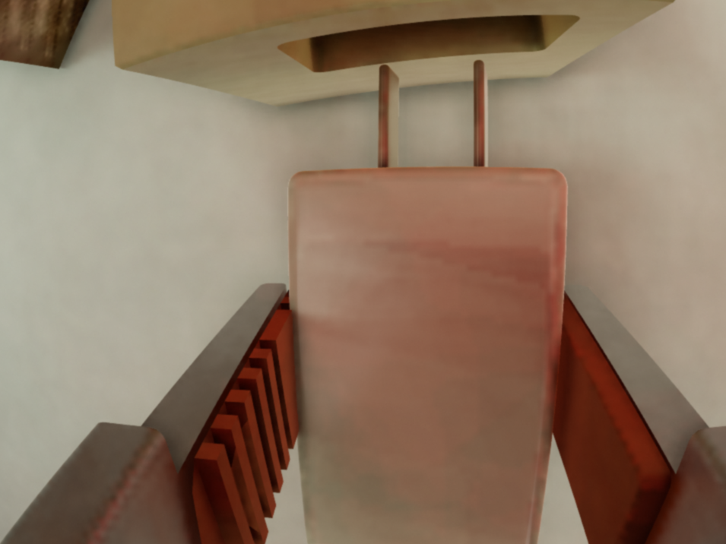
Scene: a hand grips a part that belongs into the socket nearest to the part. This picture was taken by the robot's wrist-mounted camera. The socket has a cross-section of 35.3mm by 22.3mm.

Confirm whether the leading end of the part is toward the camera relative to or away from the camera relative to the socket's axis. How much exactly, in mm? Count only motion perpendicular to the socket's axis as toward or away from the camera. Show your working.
Leading end at (434, 67), socket at (429, 42)
Gap along the axis ≈ 3.0 mm
Pushed straight in, it lands at (431, 46)
Its miss has a component of 4.5 px away from the camera
Scale that way ≈ 1.56 px/mm
Offset = 4.5 / 1.56 = 2.9 mm
Answer: away, 2.9 mm
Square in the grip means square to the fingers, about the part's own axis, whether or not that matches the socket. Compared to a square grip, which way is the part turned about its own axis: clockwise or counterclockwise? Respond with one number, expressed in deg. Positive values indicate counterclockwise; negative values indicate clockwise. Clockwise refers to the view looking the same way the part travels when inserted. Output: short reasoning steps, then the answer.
Across its leading end, its midline runs from (384, 70) to (485, 66)
Square in the fingers, that would run from (382, 67) to (485, 69)
So it's rolled about 12° counterclockwise
Answer: 12
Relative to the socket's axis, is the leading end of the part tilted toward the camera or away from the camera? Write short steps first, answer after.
If it were straight, the part would be seen about 80° from end-on
It's seen about 72° from end-on
Its rear end leans 80 - 72 = 8° toward the camera, so its leading end points away from the camera
Answer: away
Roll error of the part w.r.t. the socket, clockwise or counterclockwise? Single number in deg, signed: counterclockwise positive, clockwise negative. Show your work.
Across its leading end, its midline runs from (384, 70) to (485, 66)
Matched to the socket, that would run from (383, 67) to (485, 68)
So it's rolled about 10° counterclockwise
Answer: 10
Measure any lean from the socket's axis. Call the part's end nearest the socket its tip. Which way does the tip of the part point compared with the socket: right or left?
Right
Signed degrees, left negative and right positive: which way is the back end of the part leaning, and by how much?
-6°
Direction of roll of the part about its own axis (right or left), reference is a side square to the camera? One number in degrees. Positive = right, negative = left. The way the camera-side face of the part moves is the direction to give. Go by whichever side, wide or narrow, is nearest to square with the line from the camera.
-10
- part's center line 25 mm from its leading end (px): (433, 247)
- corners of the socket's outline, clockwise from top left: (272, 45), (584, 15), (542, 51), (315, 73)
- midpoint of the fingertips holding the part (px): (424, 334)
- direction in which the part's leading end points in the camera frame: [0.01, -0.98, -0.18]
